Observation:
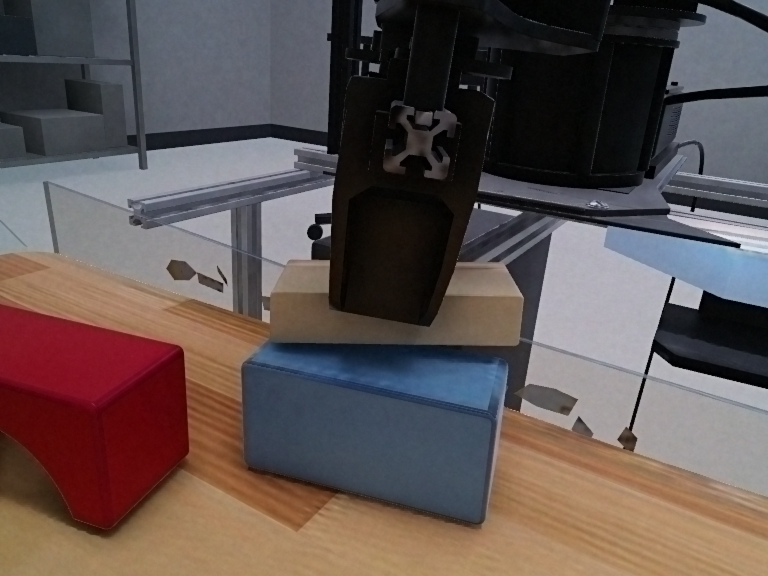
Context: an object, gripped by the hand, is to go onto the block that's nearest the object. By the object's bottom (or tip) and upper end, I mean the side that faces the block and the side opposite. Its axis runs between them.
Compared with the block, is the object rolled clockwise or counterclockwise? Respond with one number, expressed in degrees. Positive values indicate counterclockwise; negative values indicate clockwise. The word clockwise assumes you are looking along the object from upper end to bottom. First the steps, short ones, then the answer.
Across its bottom, its midline runs from [278, 321] to [509, 325]
Matched to the block, that would run from [288, 310] to [510, 338]
So it's rolled about 16° counterclockwise
Answer: 16
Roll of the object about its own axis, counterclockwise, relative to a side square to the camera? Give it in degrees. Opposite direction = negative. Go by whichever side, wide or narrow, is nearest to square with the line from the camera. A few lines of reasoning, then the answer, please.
Across its bottom, its midline runs from [278, 321] to [509, 325]
Square to the camera, that would run from [279, 321] to [509, 325]
So it's rolled about 1° counterclockwise
Answer: 1
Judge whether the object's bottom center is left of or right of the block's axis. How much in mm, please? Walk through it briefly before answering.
Bottom at [393, 323], block at [379, 359]
Gap along the axis ≈ 3.5 mm
Pushed straight on, it lands at [392, 335]
Its miss has a component of 11.6 px right
Scale that way ≈ 3.98 px/mm
Offset = 11.6 / 3.98 = 2.9 mm
Answer: Right, 2.9 mm
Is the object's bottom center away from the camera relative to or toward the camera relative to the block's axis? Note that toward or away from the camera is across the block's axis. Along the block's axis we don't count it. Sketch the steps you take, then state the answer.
Bottom at [393, 323], block at [379, 359]
Gap along the axis ≈ 3.5 mm
Pushed straight on, it lands at [392, 335]
Its miss has a component of 24.5 px away from the camera
Scale that way ≈ 1.82 px/mm
Offset = 24.5 / 1.82 = 13.5 mm
Answer: Away
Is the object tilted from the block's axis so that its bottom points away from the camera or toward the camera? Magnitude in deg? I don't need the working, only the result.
Toward, 1 deg
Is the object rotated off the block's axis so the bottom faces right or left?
Right
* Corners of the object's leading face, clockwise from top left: [286, 303], [500, 307], [519, 346], [269, 343]
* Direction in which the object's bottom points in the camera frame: [-0.01, 0.94, 0.35]
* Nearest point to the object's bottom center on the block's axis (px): [380, 346]
